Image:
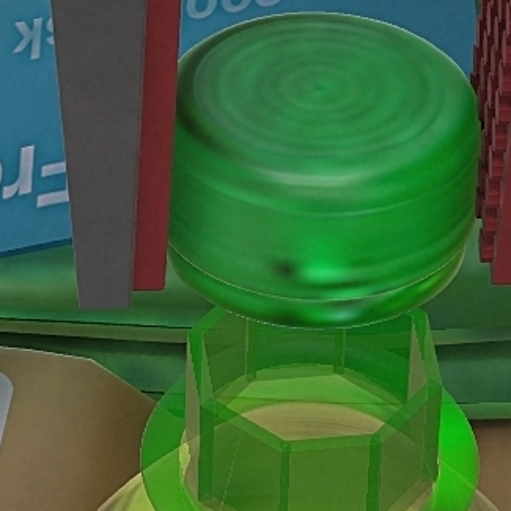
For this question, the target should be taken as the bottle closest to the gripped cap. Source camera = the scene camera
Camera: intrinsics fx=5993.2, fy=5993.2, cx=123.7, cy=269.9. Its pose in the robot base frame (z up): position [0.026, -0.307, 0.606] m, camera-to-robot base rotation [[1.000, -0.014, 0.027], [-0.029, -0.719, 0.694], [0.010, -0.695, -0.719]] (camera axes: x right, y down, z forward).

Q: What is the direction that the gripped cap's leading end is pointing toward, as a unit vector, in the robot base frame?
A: [-0.01, -0.18, -0.98]
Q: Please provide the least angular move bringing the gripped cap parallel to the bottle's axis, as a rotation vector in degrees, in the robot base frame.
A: [10, 0, 0]
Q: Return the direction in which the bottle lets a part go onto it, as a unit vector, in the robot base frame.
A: [0.00, 0.00, -1.00]
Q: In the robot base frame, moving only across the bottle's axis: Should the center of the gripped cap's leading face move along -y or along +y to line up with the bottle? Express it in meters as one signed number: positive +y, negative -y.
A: -0.002
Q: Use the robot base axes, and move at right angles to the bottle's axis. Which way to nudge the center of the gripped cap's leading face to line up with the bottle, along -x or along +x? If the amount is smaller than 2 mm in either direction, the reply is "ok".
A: ok
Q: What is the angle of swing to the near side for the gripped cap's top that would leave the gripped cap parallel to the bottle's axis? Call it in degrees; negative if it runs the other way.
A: 10
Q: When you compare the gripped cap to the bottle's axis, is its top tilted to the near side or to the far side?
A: far side
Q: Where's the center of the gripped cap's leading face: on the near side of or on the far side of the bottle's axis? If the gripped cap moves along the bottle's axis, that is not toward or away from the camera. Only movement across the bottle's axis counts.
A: far side
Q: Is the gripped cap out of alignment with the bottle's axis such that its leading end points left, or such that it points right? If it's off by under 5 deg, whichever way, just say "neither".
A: neither
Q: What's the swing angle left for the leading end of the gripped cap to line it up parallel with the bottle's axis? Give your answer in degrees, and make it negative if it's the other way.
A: 0
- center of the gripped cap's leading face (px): [313, 241]
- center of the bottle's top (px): [314, 358]
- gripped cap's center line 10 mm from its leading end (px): [316, 152]
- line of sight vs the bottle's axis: 43 deg
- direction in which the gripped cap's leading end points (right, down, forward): [-0.01, 0.81, 0.58]
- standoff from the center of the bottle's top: 0.013 m
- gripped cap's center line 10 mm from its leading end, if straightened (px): [316, 165]
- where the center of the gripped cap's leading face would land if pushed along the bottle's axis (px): [308, 341]
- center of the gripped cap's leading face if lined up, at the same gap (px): [319, 258]
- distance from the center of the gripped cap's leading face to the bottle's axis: 0.002 m
